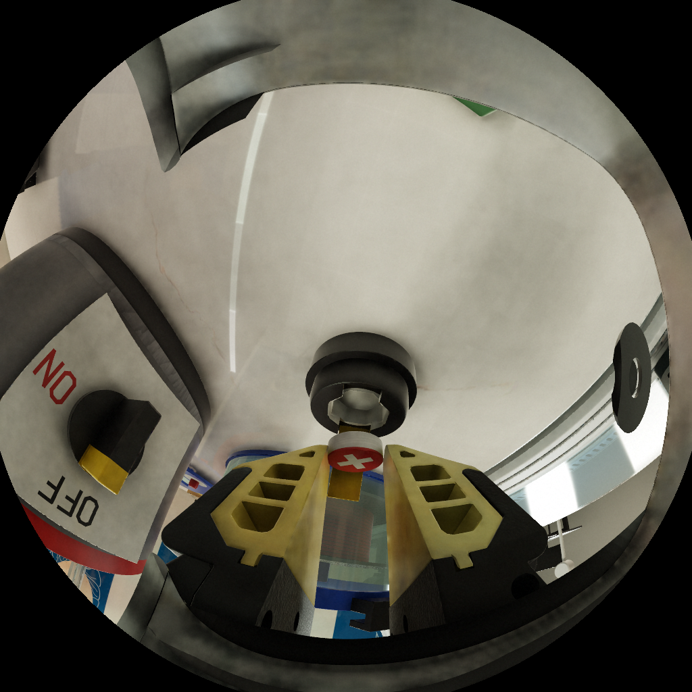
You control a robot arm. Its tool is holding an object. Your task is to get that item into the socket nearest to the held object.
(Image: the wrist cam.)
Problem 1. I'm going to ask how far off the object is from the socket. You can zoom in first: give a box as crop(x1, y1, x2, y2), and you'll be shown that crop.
crop(280, 360, 430, 510)
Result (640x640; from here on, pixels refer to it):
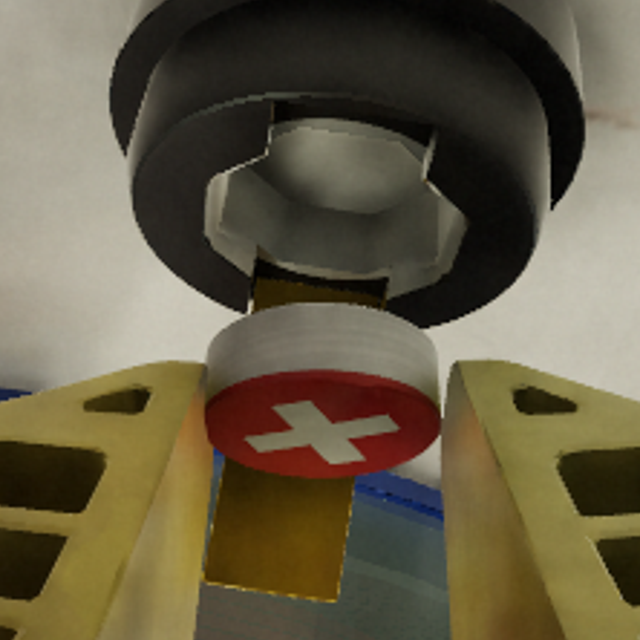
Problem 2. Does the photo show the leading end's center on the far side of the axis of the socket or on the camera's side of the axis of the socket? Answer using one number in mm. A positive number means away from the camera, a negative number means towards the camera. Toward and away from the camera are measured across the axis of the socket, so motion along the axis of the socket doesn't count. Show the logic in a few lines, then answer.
Leading end at (321, 360), socket at (333, 223)
Gap along the axis ≈ 12.9 mm
Pushed straight in, it lands at (336, 251)
Its miss has a component of 28.0 px away from the camera
Scale that way ≈ 5.71 px/mm
Offset = 28.0 / 5.71 = 4.9 mm
=> 4.9
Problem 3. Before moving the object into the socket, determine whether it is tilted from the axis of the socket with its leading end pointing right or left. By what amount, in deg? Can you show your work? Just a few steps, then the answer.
Leading end at (321, 360)
10 mm back along its center line: (320, 454)
If it were straight, that would be at (309, 453)
The difference has a component of 11.7 px right
At about 11.13 px/mm, that's 11.7 / 11.13 = 1.1 mm
Its back end leans asin(1.1 / 10) = 6° that way, so its leading end points left
=> left, 6°
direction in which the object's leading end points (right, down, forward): [0.03, -0.62, 0.78]
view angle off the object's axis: 61°
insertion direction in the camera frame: [0.14, -0.61, 0.78]
